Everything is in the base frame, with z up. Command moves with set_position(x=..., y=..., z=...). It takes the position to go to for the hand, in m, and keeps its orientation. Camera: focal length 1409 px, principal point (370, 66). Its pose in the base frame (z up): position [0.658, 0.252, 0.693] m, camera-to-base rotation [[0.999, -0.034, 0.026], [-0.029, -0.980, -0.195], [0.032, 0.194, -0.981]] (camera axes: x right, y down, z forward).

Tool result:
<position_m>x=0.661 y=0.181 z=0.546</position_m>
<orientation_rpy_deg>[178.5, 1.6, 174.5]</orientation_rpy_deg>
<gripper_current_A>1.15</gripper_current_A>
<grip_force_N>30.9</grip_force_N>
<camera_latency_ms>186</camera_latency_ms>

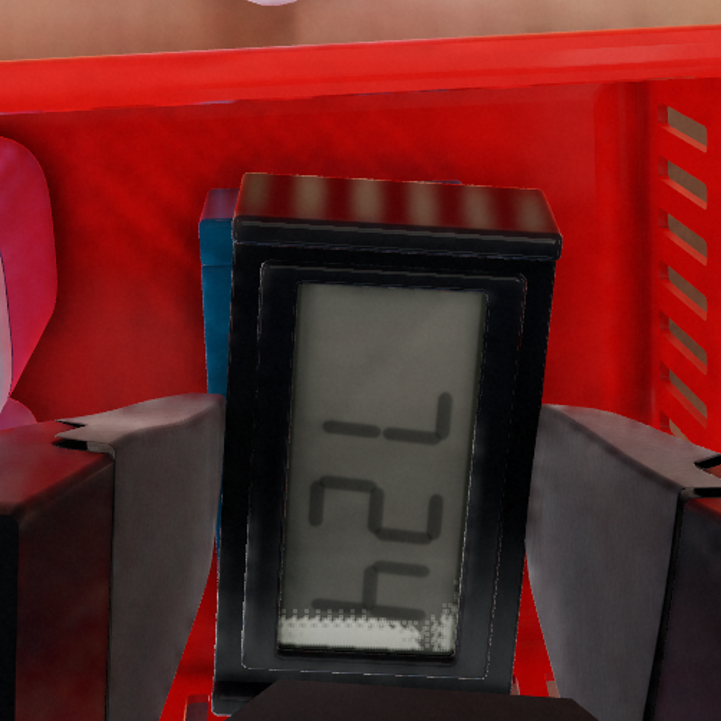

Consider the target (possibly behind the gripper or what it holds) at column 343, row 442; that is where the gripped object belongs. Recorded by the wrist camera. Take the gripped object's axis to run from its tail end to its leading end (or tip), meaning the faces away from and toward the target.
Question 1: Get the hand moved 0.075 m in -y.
set_position(x=0.661, y=0.106, z=0.546)
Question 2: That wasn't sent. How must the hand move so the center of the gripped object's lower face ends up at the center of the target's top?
set_position(x=0.657, y=0.173, z=0.534)
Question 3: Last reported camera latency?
186 ms
